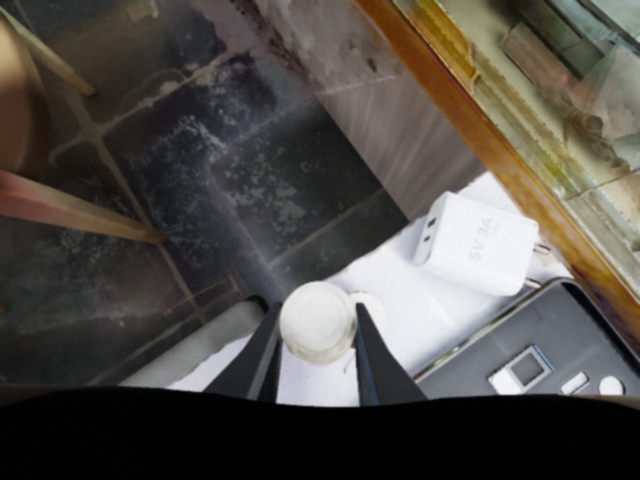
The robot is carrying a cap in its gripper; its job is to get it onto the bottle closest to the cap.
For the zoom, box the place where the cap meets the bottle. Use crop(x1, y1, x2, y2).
crop(160, 190, 410, 440)
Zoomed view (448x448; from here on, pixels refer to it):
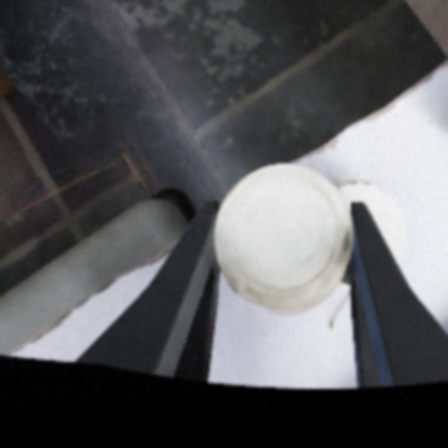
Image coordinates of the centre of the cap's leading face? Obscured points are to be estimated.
(284, 244)
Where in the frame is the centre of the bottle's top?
(358, 233)
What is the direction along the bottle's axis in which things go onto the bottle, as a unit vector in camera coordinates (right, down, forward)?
[0.02, 0.18, 0.98]
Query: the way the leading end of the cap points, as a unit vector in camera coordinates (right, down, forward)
[0.03, 0.43, 0.90]
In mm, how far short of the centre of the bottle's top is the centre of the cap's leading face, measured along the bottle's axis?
Unclear from nearly end-on: about 0 to 14 mm. A look from the side would settle it.
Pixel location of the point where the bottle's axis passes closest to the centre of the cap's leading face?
(360, 235)
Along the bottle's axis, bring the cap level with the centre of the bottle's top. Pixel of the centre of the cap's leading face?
(285, 242)
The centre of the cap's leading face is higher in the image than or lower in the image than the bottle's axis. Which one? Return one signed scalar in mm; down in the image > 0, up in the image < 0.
2
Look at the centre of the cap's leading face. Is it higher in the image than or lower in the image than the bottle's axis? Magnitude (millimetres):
lower, 2 mm
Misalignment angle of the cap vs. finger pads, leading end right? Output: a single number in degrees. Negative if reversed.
0
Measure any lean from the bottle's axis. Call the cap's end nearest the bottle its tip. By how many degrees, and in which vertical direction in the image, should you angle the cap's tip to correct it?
15° up
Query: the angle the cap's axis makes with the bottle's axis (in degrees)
15°
